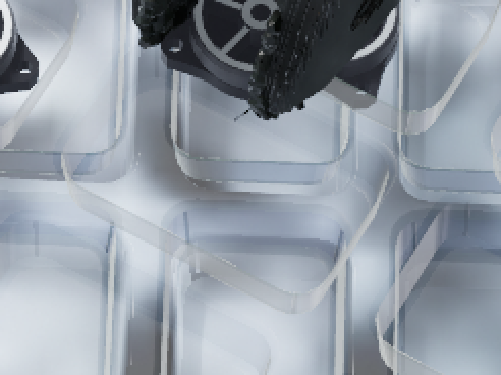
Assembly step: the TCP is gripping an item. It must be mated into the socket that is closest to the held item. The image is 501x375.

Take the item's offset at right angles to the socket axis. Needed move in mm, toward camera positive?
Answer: -1 mm
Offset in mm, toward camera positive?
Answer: 1 mm
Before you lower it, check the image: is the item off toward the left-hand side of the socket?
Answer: No
